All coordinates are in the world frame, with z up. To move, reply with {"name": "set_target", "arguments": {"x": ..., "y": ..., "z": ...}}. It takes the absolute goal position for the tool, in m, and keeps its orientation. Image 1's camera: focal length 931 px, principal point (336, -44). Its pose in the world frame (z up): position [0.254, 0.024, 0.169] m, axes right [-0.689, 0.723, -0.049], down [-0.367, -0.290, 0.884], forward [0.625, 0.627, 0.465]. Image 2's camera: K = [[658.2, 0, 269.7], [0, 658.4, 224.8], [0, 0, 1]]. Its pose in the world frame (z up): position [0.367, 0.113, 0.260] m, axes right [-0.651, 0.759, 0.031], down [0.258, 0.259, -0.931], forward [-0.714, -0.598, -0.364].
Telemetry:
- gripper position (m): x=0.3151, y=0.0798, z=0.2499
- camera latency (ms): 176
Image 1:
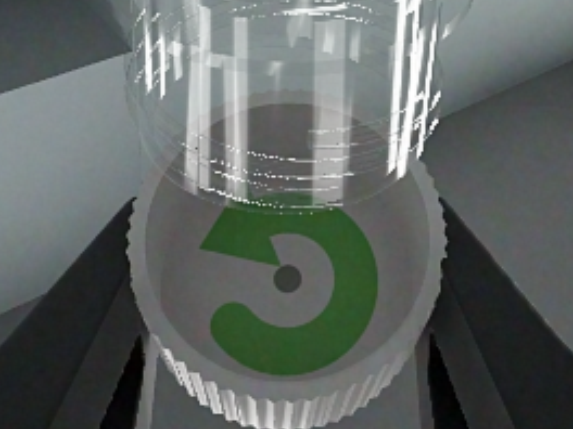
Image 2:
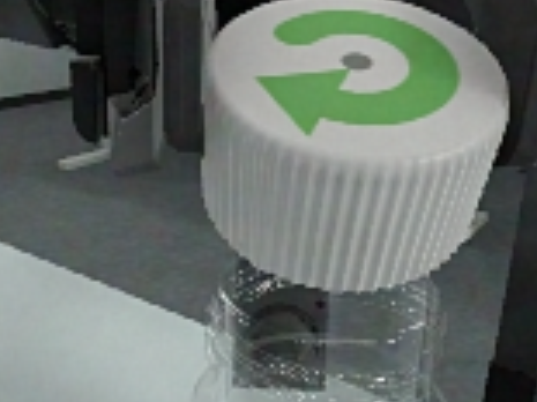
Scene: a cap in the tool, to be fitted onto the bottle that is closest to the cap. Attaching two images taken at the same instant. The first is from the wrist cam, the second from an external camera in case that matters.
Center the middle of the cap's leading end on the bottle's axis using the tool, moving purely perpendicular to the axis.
{"name": "set_target", "arguments": {"x": 0.3179, "y": 0.0814, "z": 0.2499}}
